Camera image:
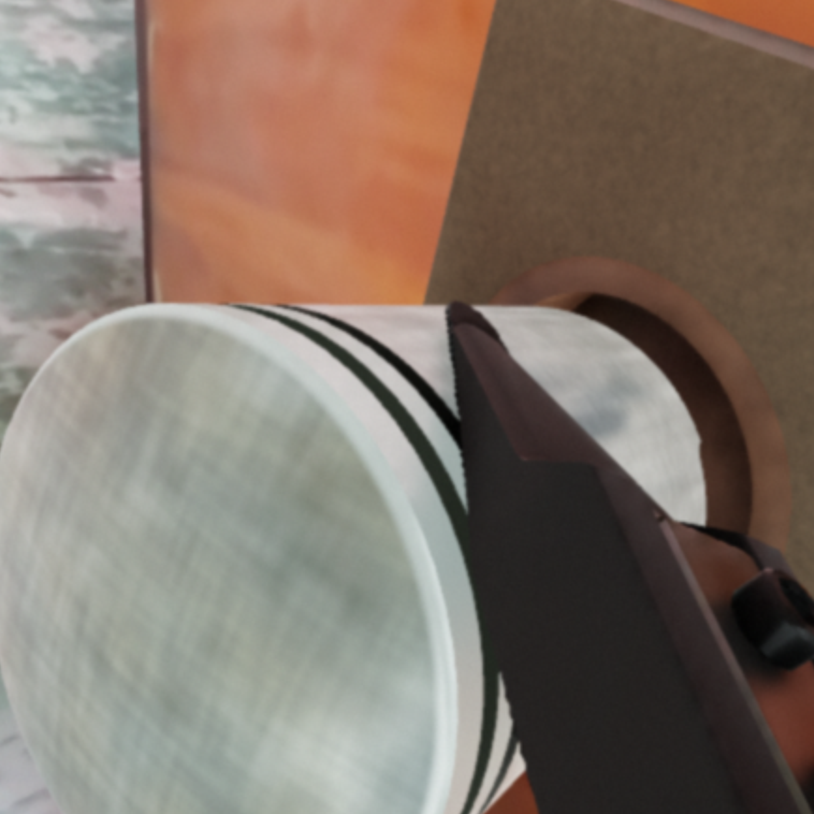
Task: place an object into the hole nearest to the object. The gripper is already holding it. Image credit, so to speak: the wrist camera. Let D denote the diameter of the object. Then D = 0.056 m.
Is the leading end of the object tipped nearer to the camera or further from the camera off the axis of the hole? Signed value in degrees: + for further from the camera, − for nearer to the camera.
18
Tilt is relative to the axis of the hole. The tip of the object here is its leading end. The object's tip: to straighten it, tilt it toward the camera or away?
Toward, by 18°.
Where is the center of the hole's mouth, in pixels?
(592, 462)
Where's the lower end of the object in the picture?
(525, 489)
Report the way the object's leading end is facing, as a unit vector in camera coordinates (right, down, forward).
[0.53, -0.10, 0.84]
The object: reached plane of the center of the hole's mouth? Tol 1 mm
No
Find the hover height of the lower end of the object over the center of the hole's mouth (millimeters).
16.5
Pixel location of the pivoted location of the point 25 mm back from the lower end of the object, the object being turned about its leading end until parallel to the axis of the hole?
(400, 539)
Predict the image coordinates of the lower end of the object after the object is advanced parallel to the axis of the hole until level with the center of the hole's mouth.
(592, 462)
